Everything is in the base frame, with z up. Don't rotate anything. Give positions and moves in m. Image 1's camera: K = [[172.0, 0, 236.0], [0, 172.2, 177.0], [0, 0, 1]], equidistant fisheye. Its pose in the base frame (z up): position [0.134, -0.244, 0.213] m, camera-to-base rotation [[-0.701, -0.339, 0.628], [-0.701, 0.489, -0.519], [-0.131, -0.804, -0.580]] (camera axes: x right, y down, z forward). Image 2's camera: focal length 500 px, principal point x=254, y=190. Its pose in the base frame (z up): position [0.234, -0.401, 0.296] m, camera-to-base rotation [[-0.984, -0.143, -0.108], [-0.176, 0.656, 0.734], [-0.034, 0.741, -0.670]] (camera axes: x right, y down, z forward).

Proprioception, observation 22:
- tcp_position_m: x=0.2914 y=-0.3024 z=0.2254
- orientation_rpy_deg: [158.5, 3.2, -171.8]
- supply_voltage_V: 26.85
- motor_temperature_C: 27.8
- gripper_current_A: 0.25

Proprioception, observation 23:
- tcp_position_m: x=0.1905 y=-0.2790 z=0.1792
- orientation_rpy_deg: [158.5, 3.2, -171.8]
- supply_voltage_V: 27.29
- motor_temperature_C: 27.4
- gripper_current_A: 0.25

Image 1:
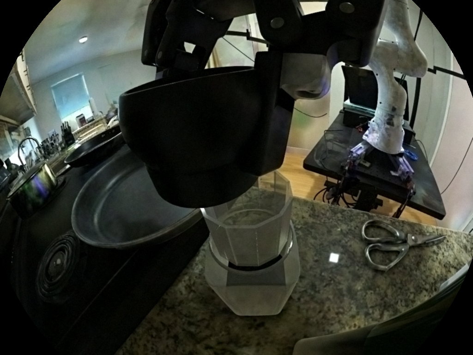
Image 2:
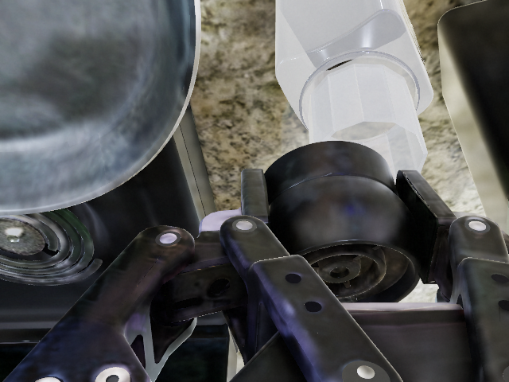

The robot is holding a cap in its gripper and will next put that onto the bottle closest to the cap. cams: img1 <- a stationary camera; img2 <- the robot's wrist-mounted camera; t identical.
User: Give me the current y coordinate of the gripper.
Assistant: -0.2790 m

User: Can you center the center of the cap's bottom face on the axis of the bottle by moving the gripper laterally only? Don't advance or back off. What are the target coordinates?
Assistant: x=0.1755 y=-0.2856 z=0.1792

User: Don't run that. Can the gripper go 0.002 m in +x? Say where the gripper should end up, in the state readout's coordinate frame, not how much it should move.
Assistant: x=0.1925 y=-0.2790 z=0.1792

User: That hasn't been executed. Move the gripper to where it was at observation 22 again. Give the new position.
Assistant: x=0.2914 y=-0.3024 z=0.2254
